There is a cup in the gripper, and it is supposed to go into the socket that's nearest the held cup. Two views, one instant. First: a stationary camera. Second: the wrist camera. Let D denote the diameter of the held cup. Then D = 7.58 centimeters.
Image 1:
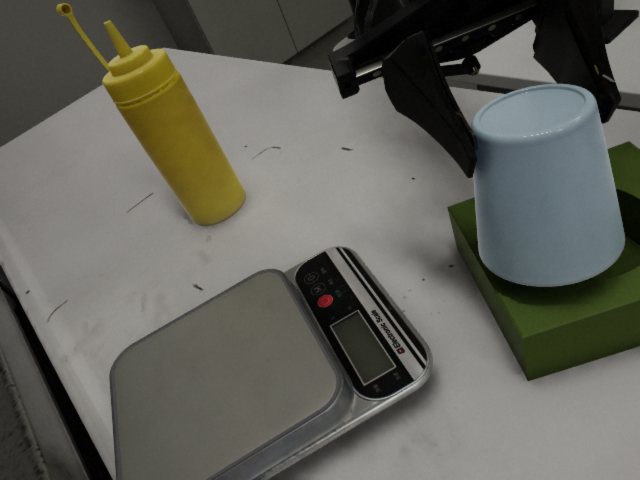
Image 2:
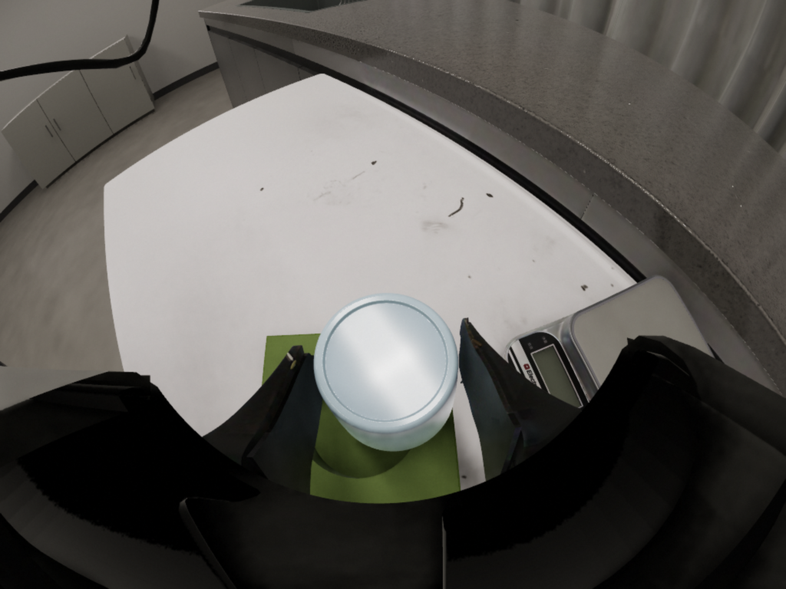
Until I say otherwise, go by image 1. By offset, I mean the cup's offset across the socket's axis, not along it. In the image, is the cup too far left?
Yes
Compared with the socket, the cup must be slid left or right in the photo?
Right
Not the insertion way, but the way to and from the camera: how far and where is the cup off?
21.6 mm too close to the camera
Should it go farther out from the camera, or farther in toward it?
Farther out from the camera, 21.6 mm.
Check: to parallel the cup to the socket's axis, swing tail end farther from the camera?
No
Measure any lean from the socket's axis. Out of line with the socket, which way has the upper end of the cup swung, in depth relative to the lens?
Away from the lens
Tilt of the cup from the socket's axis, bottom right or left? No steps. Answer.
Right
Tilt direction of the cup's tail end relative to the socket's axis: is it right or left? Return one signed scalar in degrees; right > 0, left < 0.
-3
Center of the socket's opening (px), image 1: [578, 228]
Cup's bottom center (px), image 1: [547, 240]
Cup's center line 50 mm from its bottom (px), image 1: [537, 164]
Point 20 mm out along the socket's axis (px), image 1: [578, 203]
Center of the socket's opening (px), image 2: [356, 414]
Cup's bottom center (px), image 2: [392, 388]
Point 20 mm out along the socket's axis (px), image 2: [351, 408]
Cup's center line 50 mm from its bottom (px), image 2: [388, 373]
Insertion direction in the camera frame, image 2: [0.04, 0.51, 0.86]
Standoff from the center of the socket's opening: 12.7 mm
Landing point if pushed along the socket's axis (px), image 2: [393, 393]
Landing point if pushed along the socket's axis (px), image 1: [548, 256]
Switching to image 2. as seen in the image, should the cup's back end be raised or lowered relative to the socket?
it should be raised.
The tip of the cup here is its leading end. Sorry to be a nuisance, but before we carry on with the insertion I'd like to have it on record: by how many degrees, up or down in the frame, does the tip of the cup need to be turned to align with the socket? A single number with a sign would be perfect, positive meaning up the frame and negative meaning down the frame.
-7°
